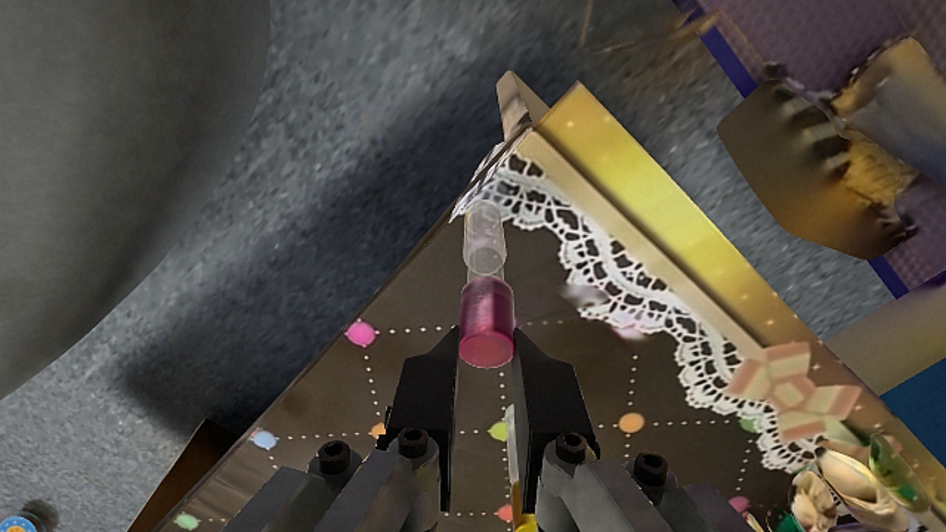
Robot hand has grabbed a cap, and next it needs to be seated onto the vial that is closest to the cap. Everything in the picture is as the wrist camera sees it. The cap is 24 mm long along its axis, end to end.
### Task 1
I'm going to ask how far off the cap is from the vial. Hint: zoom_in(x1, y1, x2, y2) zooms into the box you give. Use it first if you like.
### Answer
zoom_in(410, 250, 560, 400)
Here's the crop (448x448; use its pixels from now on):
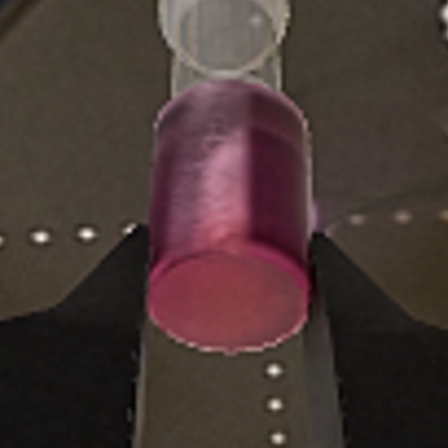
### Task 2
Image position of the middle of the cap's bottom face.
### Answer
(231, 135)
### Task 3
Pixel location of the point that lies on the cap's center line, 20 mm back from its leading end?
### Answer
(228, 277)
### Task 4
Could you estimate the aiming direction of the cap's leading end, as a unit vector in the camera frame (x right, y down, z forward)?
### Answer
[0.04, -0.66, 0.75]
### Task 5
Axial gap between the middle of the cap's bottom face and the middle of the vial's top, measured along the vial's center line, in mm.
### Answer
3.2 mm
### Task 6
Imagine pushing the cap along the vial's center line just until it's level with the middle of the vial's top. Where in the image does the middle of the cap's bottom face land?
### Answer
(230, 121)
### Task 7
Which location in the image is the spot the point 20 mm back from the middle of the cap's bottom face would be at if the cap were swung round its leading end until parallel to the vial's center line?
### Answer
(234, 237)
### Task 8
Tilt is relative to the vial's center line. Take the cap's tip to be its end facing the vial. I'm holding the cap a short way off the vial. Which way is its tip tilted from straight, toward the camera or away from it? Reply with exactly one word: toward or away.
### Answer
toward
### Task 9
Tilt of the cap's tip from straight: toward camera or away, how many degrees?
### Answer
Toward, 15°
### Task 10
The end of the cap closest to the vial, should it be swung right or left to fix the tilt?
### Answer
It should be swung left.
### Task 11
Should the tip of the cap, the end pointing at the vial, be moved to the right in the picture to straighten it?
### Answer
No
